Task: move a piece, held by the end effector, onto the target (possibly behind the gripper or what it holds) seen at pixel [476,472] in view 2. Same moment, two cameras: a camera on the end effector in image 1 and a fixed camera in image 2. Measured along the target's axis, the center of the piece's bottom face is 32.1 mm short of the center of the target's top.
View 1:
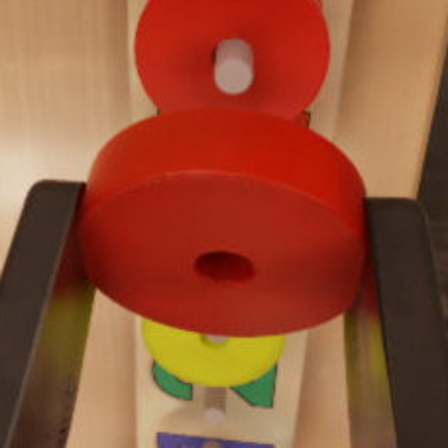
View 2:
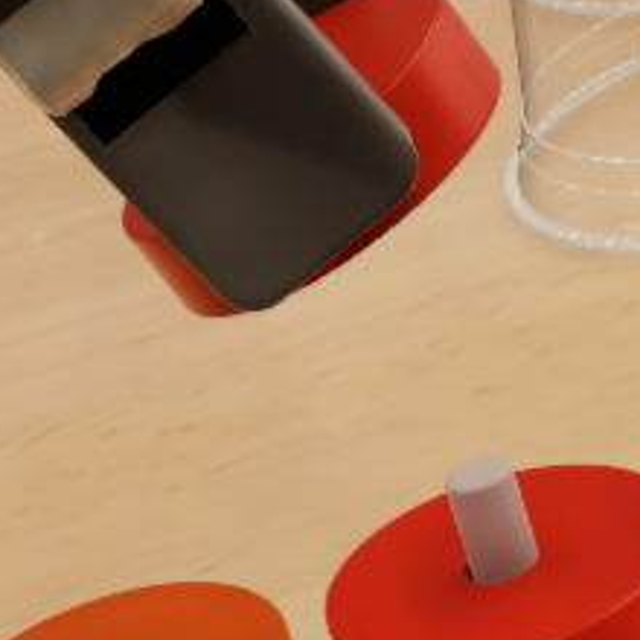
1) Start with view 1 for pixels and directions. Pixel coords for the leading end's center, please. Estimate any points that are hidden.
(224, 201)

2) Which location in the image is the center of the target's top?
(233, 78)

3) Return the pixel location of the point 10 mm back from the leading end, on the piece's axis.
(218, 267)

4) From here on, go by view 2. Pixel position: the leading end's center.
(342, 188)

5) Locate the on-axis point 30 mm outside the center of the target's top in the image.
(390, 196)

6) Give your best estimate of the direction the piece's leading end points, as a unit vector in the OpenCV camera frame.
[0.58, 0.75, 0.31]

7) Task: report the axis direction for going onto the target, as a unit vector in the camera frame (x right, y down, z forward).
[0.28, 0.89, 0.36]

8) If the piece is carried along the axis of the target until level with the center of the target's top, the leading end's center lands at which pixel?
(436, 482)

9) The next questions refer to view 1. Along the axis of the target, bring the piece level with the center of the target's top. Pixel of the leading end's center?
(230, 98)

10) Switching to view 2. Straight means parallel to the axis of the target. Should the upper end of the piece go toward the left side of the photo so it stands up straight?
No

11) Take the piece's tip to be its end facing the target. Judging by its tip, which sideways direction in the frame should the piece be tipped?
Left

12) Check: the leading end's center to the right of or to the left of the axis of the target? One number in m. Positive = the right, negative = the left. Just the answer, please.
-0.0040
